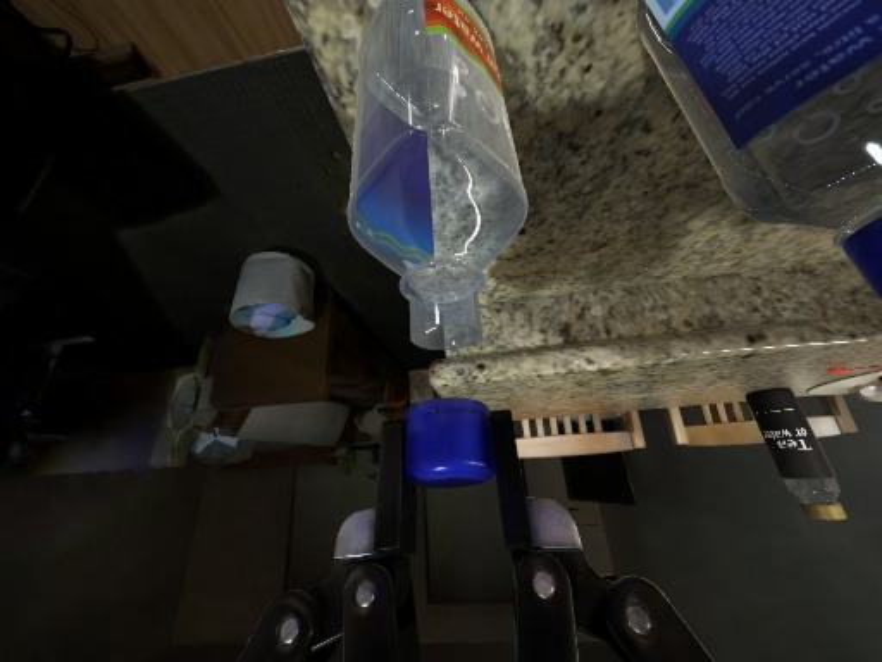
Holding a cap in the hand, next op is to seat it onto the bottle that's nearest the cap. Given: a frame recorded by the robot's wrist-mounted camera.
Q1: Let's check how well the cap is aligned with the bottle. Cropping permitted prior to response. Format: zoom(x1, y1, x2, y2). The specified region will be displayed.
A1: zoom(300, 280, 580, 560)
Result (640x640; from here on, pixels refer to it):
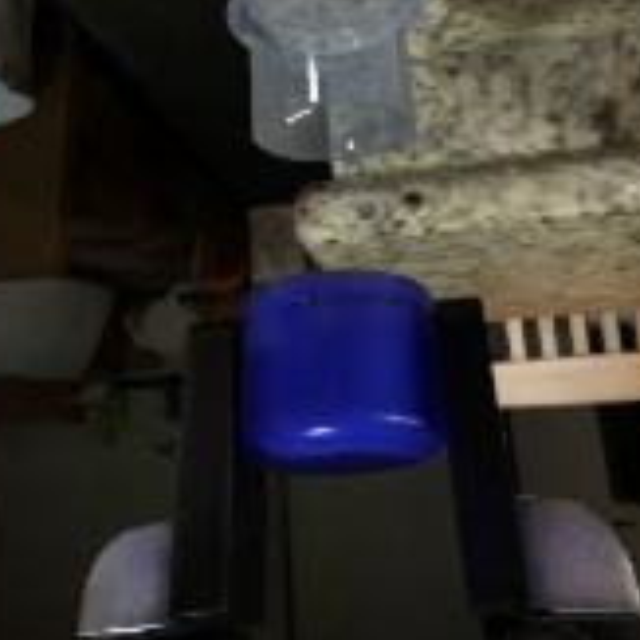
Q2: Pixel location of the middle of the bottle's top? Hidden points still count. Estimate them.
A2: (335, 133)
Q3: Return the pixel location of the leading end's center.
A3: (336, 307)
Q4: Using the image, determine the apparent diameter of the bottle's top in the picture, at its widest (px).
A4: 164 px
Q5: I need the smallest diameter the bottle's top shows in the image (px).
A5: 61 px
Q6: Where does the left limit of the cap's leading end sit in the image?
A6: (240, 313)
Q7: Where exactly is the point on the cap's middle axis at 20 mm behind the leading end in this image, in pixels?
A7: (344, 443)
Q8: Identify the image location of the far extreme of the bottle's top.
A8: (336, 161)
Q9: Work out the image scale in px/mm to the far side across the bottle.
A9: 2.4
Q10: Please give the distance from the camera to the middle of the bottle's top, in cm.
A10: 11.0 cm
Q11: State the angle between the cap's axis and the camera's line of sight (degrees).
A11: 69.5°
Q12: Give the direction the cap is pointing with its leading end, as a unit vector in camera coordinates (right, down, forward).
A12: [-0.04, -0.81, 0.58]
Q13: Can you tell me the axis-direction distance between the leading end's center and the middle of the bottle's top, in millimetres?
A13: 24 mm
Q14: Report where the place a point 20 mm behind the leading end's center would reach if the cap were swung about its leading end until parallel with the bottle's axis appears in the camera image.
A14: (346, 445)
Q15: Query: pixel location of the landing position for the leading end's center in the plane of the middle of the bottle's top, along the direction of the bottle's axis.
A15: (327, 164)
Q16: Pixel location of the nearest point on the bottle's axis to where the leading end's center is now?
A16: (346, 291)
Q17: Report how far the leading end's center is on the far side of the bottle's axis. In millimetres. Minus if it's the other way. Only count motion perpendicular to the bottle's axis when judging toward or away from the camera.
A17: 14
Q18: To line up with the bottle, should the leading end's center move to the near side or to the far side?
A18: near side
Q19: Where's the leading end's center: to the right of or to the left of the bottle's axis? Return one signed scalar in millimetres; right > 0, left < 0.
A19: -2
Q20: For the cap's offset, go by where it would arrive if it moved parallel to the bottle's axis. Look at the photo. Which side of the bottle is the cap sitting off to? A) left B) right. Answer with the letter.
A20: A
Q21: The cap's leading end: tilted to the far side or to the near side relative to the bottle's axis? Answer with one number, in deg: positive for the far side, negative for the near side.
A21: 12.3
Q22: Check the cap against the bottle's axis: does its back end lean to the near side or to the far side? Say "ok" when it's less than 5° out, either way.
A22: near side
